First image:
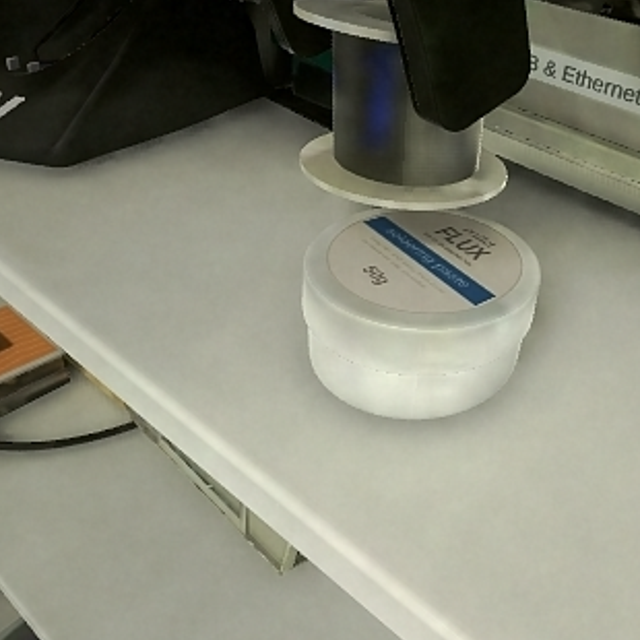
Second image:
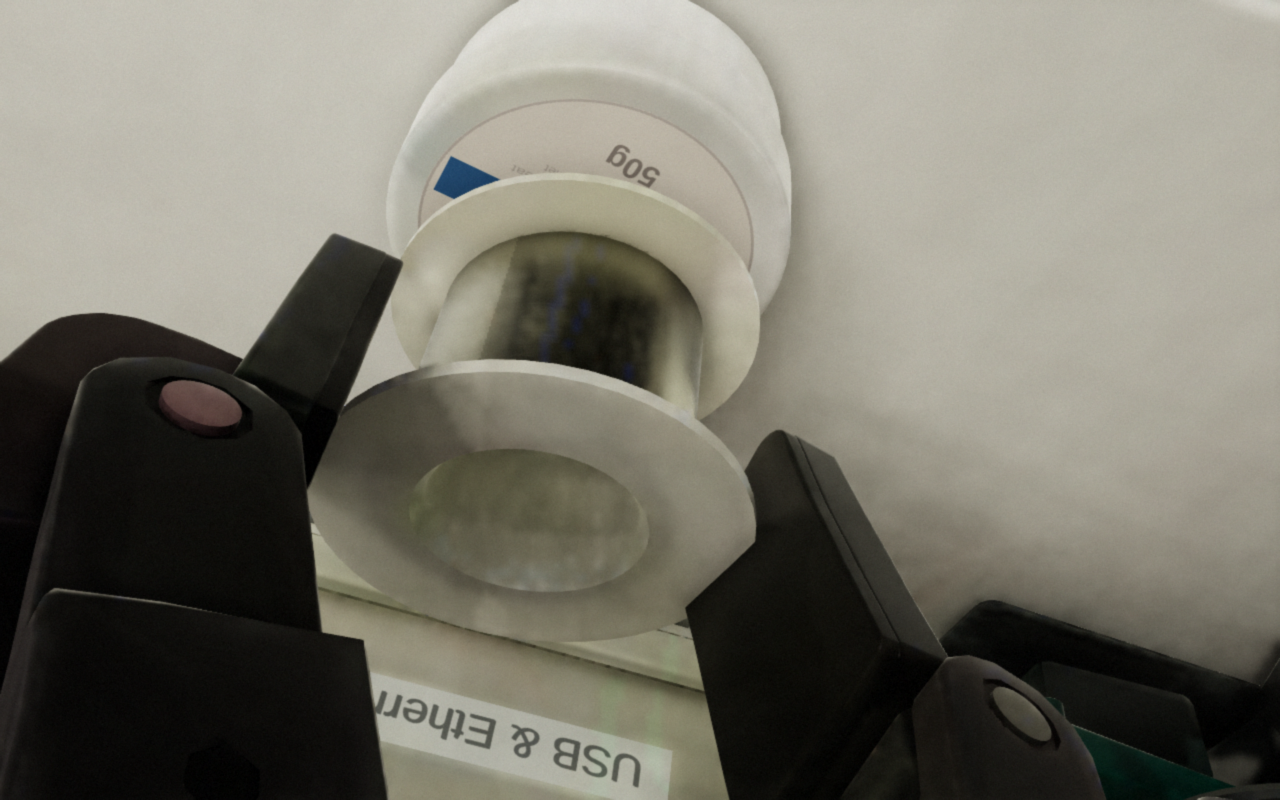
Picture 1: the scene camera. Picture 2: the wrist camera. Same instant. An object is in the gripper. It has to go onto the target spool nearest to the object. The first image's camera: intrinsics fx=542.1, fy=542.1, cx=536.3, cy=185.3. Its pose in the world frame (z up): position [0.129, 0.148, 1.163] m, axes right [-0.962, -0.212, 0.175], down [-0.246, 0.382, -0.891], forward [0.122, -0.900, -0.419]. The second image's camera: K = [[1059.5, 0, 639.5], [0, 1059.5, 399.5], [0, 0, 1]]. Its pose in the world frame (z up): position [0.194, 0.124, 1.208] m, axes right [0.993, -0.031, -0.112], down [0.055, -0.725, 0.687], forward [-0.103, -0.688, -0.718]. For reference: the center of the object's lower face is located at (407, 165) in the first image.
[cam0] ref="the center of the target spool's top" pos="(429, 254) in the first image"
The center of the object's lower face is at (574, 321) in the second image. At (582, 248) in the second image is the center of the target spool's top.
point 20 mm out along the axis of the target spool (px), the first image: (436, 185)
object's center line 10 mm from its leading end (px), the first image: (410, 123)
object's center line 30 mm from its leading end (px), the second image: (532, 513)
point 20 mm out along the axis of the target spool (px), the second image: (559, 336)
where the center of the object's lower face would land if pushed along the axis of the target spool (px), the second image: (606, 194)
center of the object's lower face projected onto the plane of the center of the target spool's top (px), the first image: (399, 268)
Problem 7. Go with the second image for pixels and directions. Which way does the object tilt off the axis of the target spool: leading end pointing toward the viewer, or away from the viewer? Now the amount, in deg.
toward, 1°
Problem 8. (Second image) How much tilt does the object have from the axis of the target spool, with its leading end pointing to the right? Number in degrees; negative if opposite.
-1
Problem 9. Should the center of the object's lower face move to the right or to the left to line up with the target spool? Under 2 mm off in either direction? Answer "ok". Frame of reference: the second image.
ok
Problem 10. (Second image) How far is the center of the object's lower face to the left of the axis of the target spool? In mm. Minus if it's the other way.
-1.4
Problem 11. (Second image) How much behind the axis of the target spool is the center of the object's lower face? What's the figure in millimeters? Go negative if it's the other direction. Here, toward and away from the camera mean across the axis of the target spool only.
-10.0
